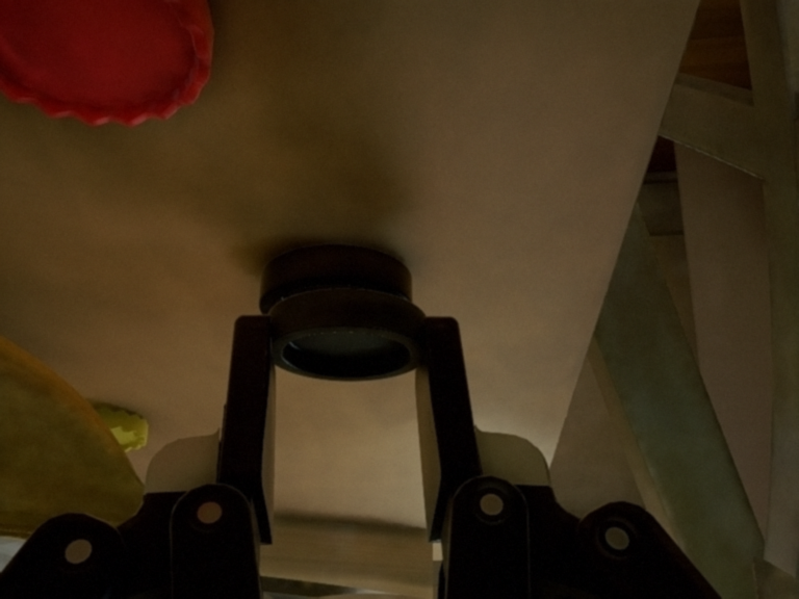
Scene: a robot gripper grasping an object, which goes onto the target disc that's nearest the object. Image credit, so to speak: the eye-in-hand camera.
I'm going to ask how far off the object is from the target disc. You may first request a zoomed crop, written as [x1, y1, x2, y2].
[190, 190, 500, 500]
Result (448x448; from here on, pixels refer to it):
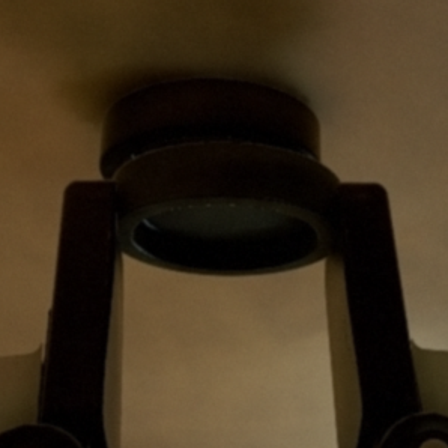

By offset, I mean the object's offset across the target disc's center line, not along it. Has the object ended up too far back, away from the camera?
No

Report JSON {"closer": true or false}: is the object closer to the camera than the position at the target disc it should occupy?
{"closer": true}

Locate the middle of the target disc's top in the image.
[210, 174]

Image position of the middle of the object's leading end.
[227, 188]

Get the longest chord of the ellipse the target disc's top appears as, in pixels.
221 px

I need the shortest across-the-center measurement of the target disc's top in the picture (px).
89 px

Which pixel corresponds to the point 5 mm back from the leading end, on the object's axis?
[226, 222]

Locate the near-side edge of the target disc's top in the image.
[210, 125]

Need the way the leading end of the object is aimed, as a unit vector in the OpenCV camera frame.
[0.00, -0.91, 0.41]

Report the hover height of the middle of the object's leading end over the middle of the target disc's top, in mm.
4.8 mm

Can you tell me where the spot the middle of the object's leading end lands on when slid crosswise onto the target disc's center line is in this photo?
[210, 206]

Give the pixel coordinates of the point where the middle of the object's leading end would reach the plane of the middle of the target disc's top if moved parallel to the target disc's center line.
[227, 156]

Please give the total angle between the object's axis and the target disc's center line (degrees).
1 degree
